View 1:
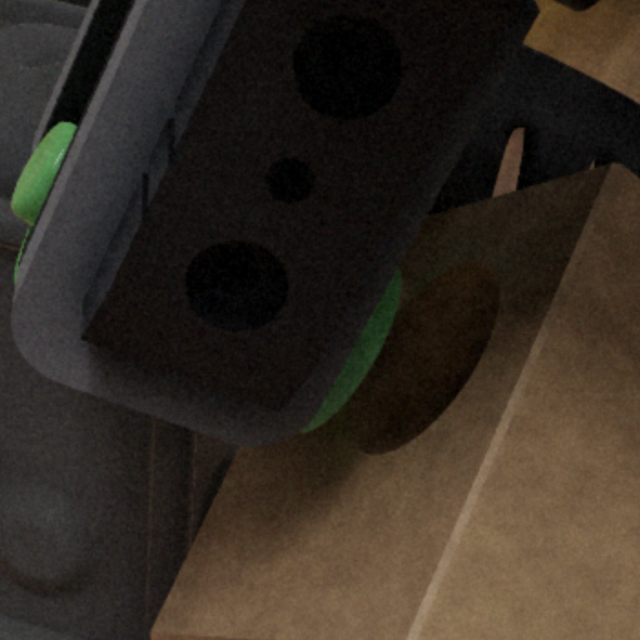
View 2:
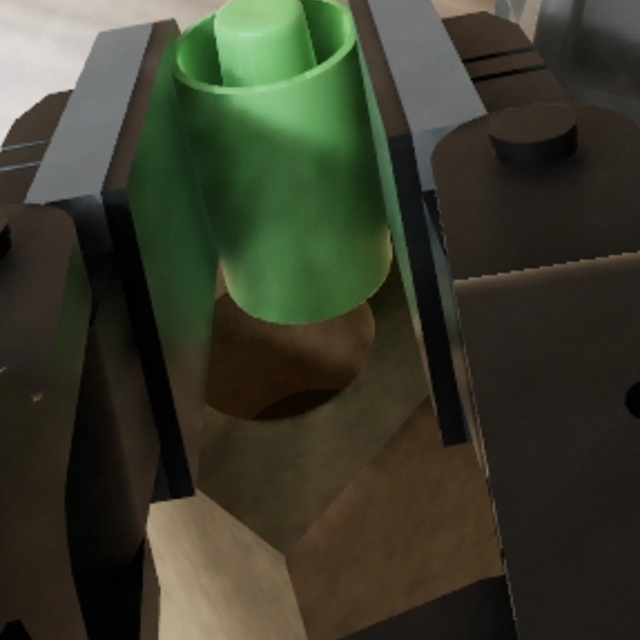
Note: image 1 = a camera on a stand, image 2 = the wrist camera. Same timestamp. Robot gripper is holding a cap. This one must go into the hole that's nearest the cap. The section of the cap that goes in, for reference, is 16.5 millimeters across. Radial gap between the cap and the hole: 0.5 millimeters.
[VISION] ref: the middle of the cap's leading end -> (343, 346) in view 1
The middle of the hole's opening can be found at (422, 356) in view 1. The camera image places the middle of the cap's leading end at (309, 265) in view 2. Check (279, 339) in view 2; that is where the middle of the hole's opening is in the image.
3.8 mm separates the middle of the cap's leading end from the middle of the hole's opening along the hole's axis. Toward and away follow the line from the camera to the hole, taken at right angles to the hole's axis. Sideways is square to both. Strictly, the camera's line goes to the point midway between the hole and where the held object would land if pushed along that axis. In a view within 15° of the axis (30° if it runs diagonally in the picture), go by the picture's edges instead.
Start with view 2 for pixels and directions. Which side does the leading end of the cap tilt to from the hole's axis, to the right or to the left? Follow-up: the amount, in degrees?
Left, 2 degrees

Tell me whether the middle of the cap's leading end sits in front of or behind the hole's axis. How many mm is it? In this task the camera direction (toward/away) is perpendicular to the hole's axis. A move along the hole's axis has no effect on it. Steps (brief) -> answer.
View 2: leading end at (309, 265), hole at (279, 339)
View 1: leading end at (343, 346), hole at (422, 356)
Let g be the gap along the axis, d the offset away from view 2's camera, and s the offset to the right in view 2
s ≈ 4.3 mm
In view 2 it looks 5.4 mm out along the axis: 0.71 g + 0.7 d - 0.02 s = 5.4
In view 1 it looks 2.9 mm across the axis (down is positive): 0.98 d - 0.22 s = 2.9
Solving: g = 3.9 mm, d = 3.9 mm
So: Behind, 3.9 mm

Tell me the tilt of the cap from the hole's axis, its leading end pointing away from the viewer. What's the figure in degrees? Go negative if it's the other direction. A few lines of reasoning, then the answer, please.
If it were straight, the cap would be seen about 48° from end-on
It's seen about 52° from end-on
Its tail end leans 52 - 48 = 4° away from the viewer, so its leading end points toward the viewer
So: -4

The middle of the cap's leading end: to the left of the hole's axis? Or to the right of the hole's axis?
Right
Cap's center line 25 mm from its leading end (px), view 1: (60, 179)
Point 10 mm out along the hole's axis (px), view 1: (322, 287)
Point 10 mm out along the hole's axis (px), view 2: (257, 256)
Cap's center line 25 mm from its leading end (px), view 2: (261, 29)
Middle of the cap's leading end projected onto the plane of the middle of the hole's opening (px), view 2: (316, 295)
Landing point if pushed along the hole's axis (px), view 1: (380, 371)

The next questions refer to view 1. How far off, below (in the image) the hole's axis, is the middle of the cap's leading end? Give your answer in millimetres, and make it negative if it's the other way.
2.8

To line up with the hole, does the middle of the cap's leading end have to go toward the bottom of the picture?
No
